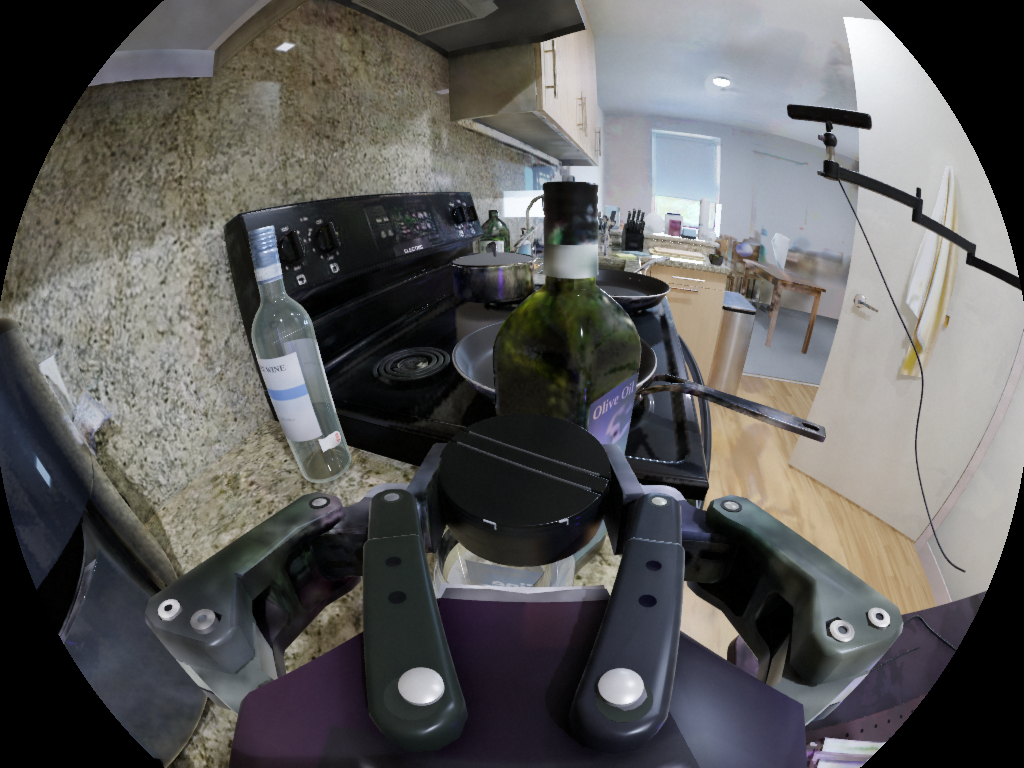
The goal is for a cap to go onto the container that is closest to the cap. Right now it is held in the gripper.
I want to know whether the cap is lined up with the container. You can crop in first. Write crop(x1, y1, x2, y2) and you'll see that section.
crop(350, 400, 670, 720)
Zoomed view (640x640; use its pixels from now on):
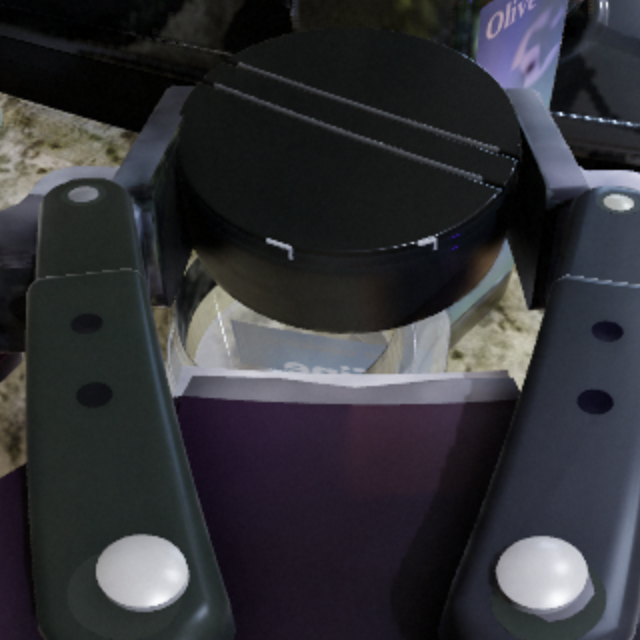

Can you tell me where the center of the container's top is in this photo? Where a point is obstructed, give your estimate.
x=285, y=301

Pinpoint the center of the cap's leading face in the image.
x=348, y=204

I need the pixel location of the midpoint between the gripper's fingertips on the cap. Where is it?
x=351, y=134

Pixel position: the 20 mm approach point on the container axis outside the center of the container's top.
x=279, y=244

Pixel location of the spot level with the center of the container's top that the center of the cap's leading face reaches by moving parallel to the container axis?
x=349, y=314

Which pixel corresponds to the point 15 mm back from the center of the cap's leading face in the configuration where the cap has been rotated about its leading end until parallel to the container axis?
x=347, y=142

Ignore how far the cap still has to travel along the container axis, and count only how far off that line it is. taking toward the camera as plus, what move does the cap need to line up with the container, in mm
-4.6 mm

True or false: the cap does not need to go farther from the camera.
False

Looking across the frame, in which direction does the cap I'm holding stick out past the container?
To the right.

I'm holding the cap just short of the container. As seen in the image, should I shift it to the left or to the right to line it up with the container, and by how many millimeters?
To the left, 13.1 mm
